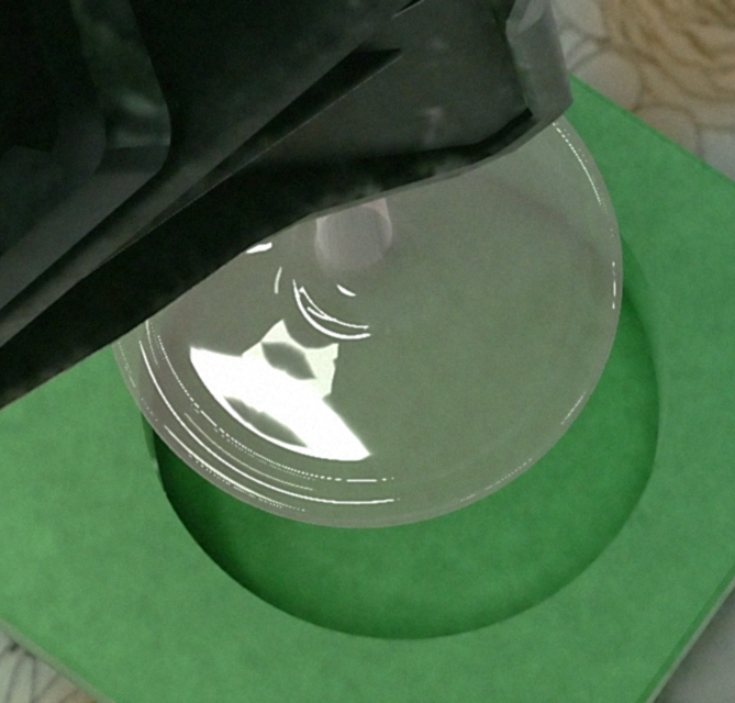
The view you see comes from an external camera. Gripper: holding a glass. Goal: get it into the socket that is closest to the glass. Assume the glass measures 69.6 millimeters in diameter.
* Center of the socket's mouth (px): (402, 377)
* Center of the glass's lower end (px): (361, 275)
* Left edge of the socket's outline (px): (138, 382)
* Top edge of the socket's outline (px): (397, 125)
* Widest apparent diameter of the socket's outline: 529 px
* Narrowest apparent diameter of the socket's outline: 510 px
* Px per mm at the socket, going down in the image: 7.2
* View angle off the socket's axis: 13.2°
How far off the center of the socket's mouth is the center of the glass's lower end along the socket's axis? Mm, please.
Hard to tell when looking along the axis: roughly 0 to 17 mm. A look from the side would help.
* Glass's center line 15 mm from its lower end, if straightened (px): (358, 245)
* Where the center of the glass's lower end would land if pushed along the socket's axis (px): (361, 281)
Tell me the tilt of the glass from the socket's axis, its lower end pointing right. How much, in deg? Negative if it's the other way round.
0.7
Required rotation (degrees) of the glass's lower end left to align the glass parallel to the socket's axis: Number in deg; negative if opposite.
0.7
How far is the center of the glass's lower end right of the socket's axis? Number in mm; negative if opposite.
-5.2
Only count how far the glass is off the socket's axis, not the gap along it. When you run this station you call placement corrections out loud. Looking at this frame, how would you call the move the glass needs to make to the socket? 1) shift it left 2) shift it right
2
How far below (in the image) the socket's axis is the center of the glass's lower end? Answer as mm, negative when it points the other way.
-13.4
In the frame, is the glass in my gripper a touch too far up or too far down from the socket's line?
up
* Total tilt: 1.0°
